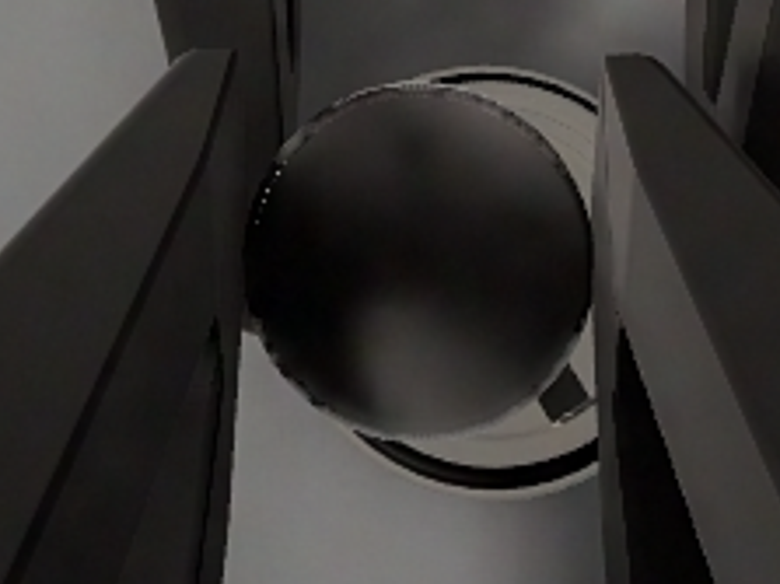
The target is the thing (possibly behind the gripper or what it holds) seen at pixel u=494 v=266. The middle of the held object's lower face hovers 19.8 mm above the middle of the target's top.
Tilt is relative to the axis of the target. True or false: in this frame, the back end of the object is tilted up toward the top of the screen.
False
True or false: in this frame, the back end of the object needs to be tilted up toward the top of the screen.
True
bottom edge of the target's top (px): [499, 467]
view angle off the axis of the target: 6°
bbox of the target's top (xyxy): [307, 79, 682, 465]
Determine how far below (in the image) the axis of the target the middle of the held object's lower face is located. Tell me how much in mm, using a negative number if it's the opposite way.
1.1
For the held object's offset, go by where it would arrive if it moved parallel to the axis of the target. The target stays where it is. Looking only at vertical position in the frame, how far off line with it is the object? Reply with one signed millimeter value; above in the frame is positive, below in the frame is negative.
-1.1 mm
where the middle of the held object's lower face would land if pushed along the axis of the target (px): [410, 283]
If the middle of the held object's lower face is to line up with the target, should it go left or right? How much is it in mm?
right, 5.6 mm
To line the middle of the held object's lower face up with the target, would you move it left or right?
right
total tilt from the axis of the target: 16°
